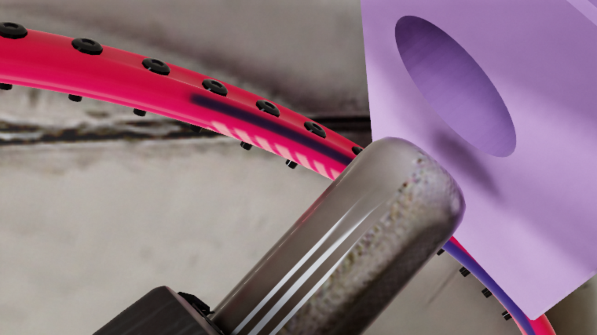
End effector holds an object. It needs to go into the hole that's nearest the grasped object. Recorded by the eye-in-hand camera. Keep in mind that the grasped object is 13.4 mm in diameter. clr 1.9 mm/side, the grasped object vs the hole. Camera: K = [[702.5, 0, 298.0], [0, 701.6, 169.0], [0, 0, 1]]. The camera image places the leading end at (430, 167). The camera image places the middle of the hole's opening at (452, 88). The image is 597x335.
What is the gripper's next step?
Tilt the object's tail end 8.2° toward the top of the picture, pivoting on its leading end. Shift the object 4.9 mm toward the top of the picture and 9.2 mm toward the viewer. Then guide it straight in.
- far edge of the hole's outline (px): (432, 107)
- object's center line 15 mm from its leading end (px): (337, 267)
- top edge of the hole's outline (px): (396, 22)
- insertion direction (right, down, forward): [0.78, -0.61, 0.11]
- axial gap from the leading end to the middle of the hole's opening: 4.3 mm
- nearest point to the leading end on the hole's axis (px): (419, 114)
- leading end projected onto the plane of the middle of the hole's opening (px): (459, 143)
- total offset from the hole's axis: 10.4 mm
